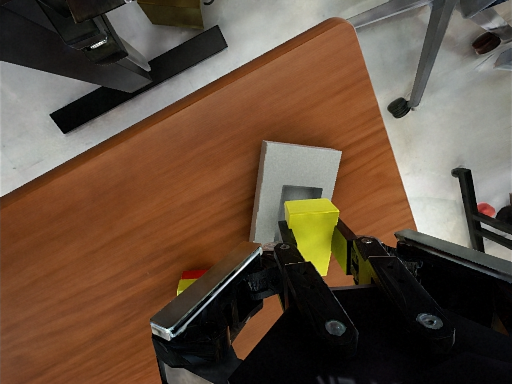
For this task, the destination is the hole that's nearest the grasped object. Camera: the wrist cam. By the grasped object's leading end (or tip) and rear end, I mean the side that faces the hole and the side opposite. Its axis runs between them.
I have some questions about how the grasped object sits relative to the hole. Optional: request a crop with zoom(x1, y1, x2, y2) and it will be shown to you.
zoom(210, 130, 380, 300)
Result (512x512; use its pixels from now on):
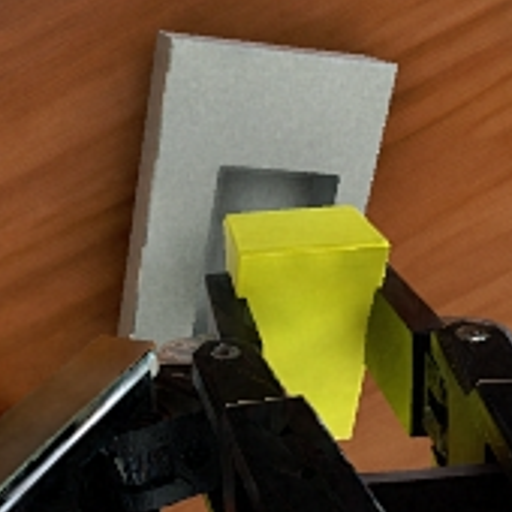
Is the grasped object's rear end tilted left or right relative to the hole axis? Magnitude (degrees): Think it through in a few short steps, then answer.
Leading end at (290, 327)
20 mm back along its center line: (309, 369)
If it were straight, that would be at (322, 371)
The difference has a component of 13.3 px left
At about 4.53 px/mm, that's 13.3 / 4.53 = 2.9 mm
Its rear end leans asin(2.9 / 20) = 8° that way, so its leading end points right
Answer: left, 8°
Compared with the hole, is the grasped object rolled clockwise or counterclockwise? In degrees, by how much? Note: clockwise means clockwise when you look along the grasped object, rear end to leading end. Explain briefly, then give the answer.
Across its leading end, its midline runs from (228, 331) to (353, 323)
Matched to the hole, that would run from (229, 320) to (351, 334)
So it's rolled about 11° counterclockwise
Answer: counterclockwise, 11°
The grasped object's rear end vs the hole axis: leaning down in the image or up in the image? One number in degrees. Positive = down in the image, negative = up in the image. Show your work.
Leading end at (290, 327)
20 mm back along its center line: (309, 369)
If it were straight, that would be at (322, 371)
The difference has a component of 2.6 px up in the image
At about 4.18 px/mm, that's 2.6 / 4.18 = 0.6 mm
Its rear end leans asin(0.6 / 20) = 2° that way, so its leading end points down in the image
Answer: -2
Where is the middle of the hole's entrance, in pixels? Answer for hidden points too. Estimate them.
(260, 281)
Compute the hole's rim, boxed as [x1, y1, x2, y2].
[184, 164, 340, 386]
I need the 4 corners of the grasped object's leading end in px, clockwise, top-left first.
(223, 212), (353, 203), (352, 432), (233, 440)
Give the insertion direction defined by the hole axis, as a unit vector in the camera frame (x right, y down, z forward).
[-0.14, -0.29, 0.95]
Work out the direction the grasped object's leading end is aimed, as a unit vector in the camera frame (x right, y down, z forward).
[0.00, -0.26, 0.96]
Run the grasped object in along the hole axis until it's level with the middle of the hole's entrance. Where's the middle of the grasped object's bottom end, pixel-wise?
(258, 283)
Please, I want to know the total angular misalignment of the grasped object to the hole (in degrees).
9°
